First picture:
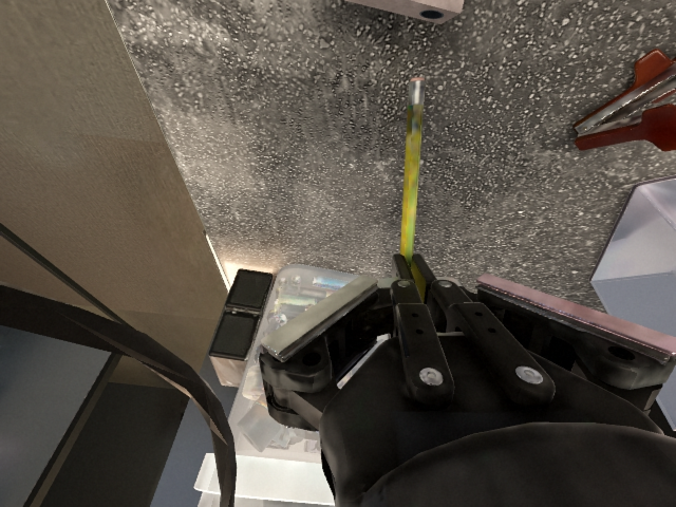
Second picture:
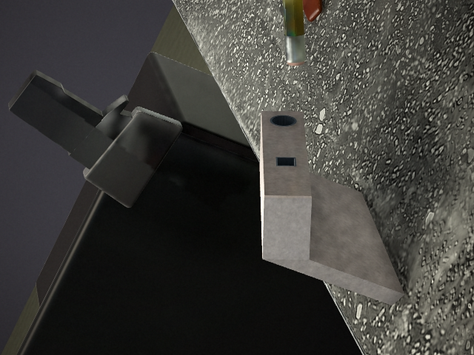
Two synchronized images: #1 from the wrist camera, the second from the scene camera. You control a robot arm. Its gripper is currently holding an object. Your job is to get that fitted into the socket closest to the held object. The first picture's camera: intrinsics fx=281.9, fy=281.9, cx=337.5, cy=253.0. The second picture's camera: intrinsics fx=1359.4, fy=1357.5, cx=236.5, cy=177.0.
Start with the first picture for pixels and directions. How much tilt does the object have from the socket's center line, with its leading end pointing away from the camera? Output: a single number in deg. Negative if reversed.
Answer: 1

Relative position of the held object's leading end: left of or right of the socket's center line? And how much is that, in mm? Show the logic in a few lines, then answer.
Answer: Leading end at [416, 78], socket at [431, 14]
Gap along the axis ≈ 22.7 mm
Pushed straight in, it lands at [429, 18]
Its miss has a component of 1.0 px left
Scale that way ≈ 2.35 px/mm
Offset = 1.0 / 2.35 = 0.4 mm
So: Left, 0.4 mm

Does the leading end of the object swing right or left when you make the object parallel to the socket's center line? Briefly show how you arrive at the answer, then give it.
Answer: Leading end at [416, 78]
50 mm back along its center line: [410, 185]
If it were straight, that would be at [393, 183]
The difference has a component of 16.6 px right
At about 1.86 px/mm, that's 16.6 / 1.86 = 8.9 mm
Its rear end leans asin(8.9 / 50) = 10° that way, so its leading end points left
So: Right

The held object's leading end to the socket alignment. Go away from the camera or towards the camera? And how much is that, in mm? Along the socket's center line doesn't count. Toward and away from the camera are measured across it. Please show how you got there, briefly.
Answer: The first picture: leading end at [416, 78], socket at [431, 14]
The second picture: leading end at [296, 64], socket at [283, 120]
Let g be the gap along the axis, d the offset away from the first picture's camera, and s the offset to the right in the first picture
s ≈ -0.4 mm
In the first picture it looks 23.0 mm out along the axis: 0.96 g + 0.28 d = 23.0
In the second picture it looks 4.2 mm across the axis (right is positive): 0.91 d - 0.42 s = 4.2
Solving: g = 22.7 mm, d = 4.4 mm
So: Towards, 4.4 mm
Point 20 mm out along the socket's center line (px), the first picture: [419, 69]
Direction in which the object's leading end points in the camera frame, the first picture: [-0.04, -0.92, -0.38]
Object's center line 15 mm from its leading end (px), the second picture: [294, 25]
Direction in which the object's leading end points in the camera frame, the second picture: [0.06, 0.95, 0.31]
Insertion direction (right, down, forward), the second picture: [-0.01, 0.89, 0.46]
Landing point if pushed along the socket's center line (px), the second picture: [294, 119]
